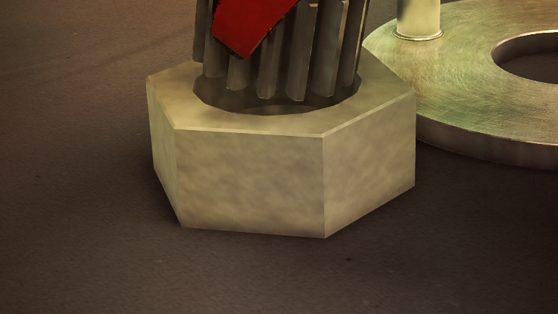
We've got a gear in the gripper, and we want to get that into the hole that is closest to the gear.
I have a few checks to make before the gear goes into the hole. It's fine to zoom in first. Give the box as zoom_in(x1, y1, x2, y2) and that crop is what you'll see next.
zoom_in(90, 0, 370, 280)
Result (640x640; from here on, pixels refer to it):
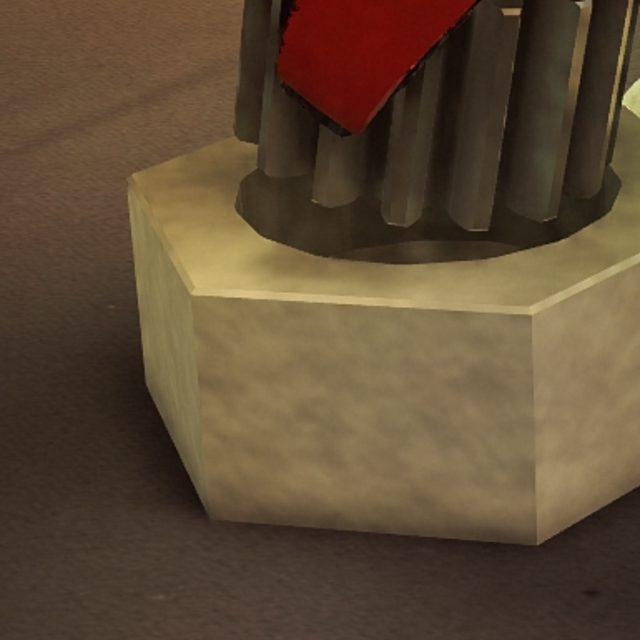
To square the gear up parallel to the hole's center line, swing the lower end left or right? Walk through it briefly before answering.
Lower end at (422, 140)
10 mm back along its center line: (433, 58)
If it were straight, that would be at (418, 54)
The difference has a component of 14.1 px right
At about 9.1 px/mm, that's 14.1 / 9.1 = 1.5 mm
Its top leans asin(1.5 / 10) = 9° that way, so its lower end points left
=> right
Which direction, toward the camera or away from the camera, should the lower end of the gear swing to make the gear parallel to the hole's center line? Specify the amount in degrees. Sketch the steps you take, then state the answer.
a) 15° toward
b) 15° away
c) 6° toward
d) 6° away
Lower end at (422, 140)
10 mm back along its center line: (433, 58)
If it were straight, that would be at (418, 54)
The difference has a component of 3.2 px toward the camera
At about 2.86 px/mm, that's 3.2 / 2.86 = 1.1 mm
Its top leans asin(1.1 / 10) = 6° that way, so its lower end points away from the camera
=> c
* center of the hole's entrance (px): (427, 188)
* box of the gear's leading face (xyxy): [235, 58, 610, 233]
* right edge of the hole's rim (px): (621, 180)
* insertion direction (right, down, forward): [0.04, 0.90, 0.42]
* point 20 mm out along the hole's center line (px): (420, 18)
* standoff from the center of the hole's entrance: 5.8 mm
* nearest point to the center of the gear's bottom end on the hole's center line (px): (425, 139)
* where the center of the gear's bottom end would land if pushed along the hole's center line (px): (424, 188)
